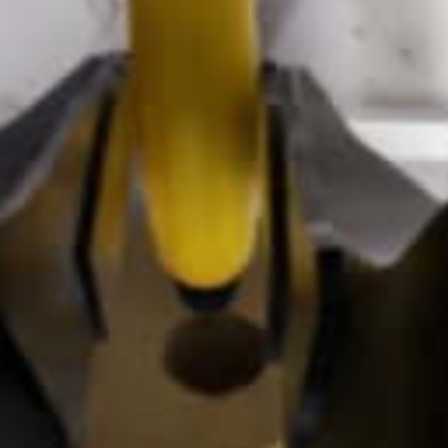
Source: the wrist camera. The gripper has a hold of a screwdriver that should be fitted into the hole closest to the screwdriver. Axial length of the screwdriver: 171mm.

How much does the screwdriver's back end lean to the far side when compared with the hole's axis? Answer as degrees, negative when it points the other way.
-5

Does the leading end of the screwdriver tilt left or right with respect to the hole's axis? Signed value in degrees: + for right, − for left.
-2

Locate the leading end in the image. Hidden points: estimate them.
[208, 299]

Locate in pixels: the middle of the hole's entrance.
[215, 351]

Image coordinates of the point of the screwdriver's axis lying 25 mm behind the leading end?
[203, 217]

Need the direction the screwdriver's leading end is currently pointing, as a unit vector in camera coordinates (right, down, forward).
[0.03, 0.82, 0.57]

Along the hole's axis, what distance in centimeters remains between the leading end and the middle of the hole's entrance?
1.70 cm

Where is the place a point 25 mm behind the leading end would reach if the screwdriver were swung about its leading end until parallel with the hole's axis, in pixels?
[197, 208]

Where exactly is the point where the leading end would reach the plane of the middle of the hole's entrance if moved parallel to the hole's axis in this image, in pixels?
[214, 351]

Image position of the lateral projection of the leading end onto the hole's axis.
[209, 300]

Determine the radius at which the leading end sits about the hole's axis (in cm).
0.04
